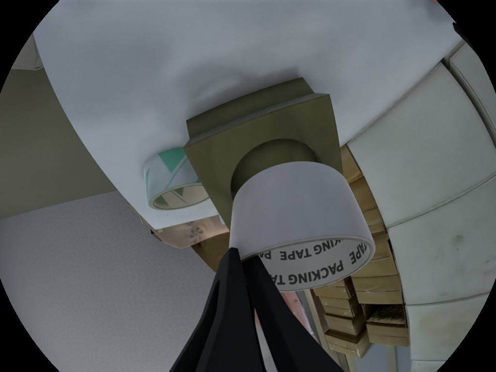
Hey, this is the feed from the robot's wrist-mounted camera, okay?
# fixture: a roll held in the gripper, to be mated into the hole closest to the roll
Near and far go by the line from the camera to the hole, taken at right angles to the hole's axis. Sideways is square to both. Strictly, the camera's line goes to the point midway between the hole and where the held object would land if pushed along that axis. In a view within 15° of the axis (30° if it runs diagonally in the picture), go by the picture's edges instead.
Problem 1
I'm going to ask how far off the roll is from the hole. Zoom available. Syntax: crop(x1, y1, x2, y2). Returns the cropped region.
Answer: crop(190, 70, 400, 280)
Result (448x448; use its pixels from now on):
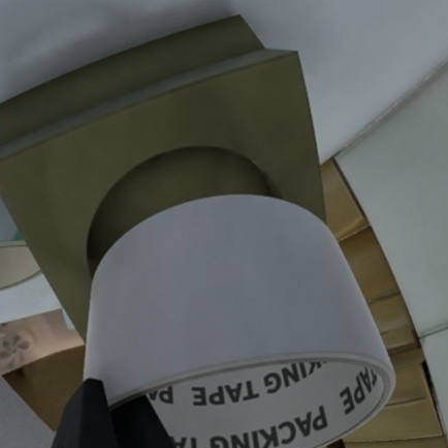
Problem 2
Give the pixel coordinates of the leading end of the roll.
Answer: (220, 298)
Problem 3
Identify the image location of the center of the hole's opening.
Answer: (193, 250)
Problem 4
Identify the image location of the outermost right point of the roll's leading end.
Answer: (340, 257)
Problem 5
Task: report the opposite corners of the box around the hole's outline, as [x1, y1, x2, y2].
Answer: [86, 145, 287, 331]
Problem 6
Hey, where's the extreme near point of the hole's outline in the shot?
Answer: (145, 160)
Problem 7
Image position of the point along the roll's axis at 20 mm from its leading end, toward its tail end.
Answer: (229, 351)
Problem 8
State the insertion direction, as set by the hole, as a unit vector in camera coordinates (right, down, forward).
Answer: [-0.10, -0.48, 0.87]
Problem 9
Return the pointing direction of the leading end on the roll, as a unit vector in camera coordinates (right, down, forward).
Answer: [0.02, -0.69, 0.73]
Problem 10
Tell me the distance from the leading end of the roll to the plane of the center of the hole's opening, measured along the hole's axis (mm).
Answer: 33.6
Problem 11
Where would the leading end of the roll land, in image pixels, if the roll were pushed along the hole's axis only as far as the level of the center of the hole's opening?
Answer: (194, 248)
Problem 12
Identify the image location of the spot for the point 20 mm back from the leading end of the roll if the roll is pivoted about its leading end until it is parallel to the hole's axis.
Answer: (240, 339)
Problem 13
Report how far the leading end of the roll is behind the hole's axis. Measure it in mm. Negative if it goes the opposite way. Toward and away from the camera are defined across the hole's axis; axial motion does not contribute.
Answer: -0.5
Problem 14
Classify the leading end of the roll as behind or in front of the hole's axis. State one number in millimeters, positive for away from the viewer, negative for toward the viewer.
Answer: -0.5
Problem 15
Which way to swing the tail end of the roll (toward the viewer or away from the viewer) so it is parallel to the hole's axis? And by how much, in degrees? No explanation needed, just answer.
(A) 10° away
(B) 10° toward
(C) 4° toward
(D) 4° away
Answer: B
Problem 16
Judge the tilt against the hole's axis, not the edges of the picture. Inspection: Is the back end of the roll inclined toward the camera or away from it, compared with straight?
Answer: The back end is inclined 10° away from the camera.
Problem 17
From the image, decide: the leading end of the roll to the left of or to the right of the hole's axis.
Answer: Right
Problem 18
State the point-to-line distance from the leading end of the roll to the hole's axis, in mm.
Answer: 0.8
